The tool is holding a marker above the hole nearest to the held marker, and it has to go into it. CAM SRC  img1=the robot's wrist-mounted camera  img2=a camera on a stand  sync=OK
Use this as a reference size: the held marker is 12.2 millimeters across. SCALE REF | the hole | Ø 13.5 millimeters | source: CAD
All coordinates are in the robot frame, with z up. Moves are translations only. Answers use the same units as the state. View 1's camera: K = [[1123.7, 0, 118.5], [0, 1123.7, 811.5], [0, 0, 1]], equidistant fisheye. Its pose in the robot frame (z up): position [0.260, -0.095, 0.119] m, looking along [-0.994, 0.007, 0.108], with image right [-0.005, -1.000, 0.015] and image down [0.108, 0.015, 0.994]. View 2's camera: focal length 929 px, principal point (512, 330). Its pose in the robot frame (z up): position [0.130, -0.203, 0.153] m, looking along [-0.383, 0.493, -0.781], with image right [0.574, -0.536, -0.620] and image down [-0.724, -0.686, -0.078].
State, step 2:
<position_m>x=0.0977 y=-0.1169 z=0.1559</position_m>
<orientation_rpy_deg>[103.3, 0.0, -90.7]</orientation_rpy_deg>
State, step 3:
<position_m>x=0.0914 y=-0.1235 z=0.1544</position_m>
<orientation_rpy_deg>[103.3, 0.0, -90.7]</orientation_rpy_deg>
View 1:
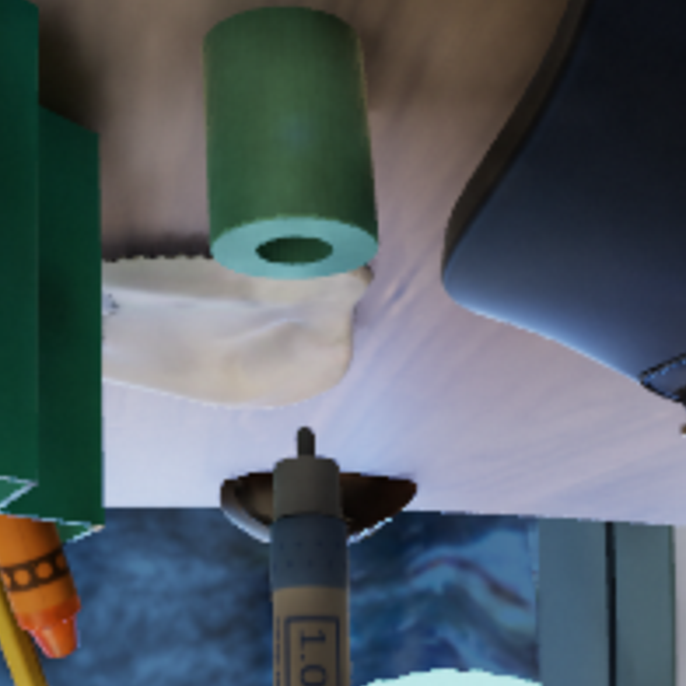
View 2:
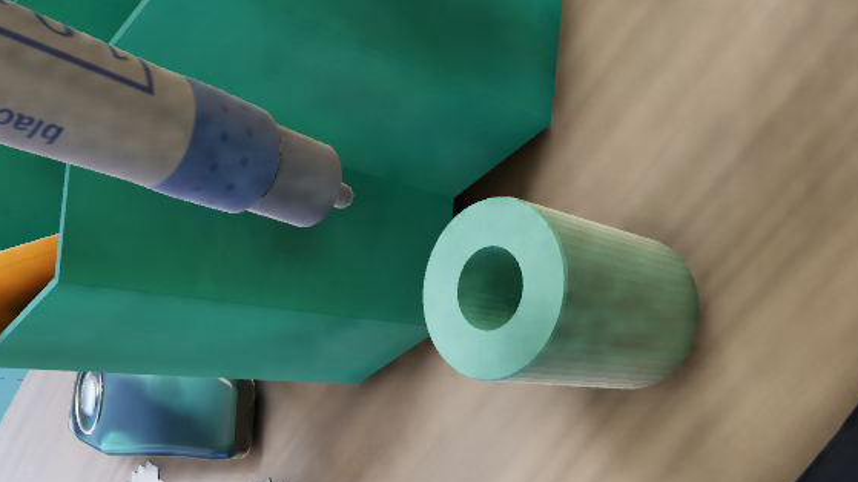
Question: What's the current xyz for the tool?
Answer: x=0.0914 y=-0.1235 z=0.1544
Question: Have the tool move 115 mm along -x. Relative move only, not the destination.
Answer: x=-0.1150 y=0.0000 z=0.0000
